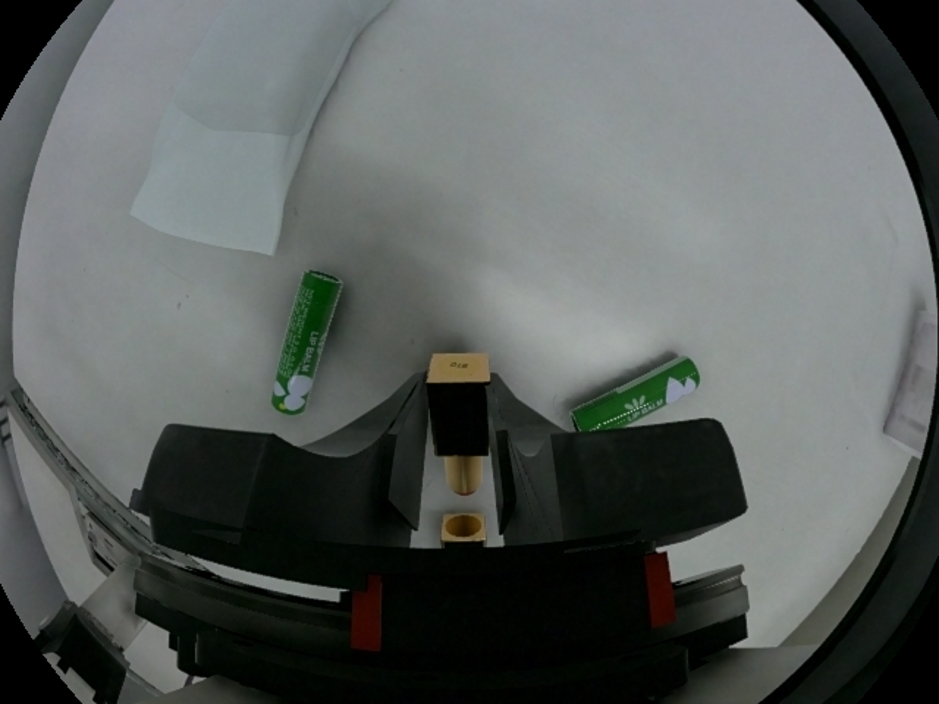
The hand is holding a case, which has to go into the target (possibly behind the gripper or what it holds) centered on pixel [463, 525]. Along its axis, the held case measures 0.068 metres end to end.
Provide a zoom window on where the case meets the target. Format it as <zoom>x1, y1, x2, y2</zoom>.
<zoom>350, 350, 580, 580</zoom>
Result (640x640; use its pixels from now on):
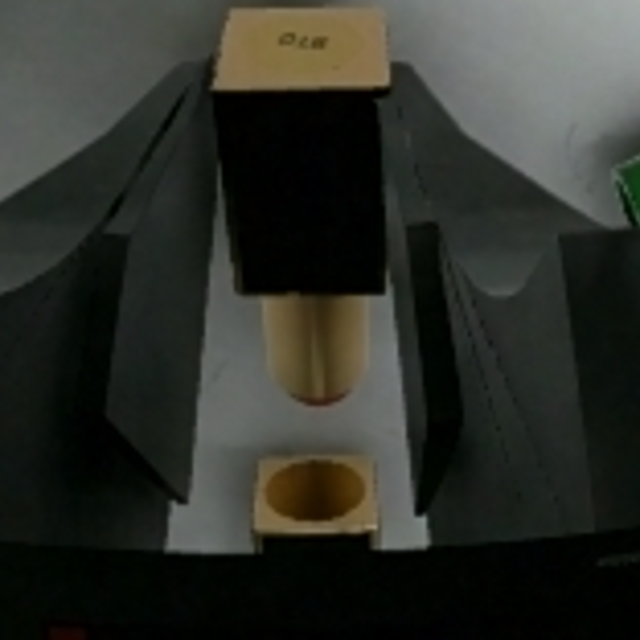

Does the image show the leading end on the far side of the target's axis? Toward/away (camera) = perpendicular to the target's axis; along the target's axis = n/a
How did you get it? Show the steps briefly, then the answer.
Leading end at (319, 382), target at (315, 490)
Gap along the axis ≈ 27.3 mm
Pushed straight in, it lands at (326, 499)
Its miss has a component of 9.8 px towards the camera
Scale that way ≈ 3.26 px/mm
Offset = 9.8 / 3.26 = 3.0 mm
Final answer: No

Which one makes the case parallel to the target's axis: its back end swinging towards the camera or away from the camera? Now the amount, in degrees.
Away, 15°

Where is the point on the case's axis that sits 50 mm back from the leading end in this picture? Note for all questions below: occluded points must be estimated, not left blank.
(308, 152)

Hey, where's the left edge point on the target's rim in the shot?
(264, 492)

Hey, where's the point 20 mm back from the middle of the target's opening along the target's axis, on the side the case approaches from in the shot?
(309, 407)

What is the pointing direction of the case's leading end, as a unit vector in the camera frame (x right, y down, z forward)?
[0.03, 0.89, 0.45]

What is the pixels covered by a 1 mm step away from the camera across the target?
3.2

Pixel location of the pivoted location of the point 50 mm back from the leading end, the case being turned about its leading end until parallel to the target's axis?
(303, 114)
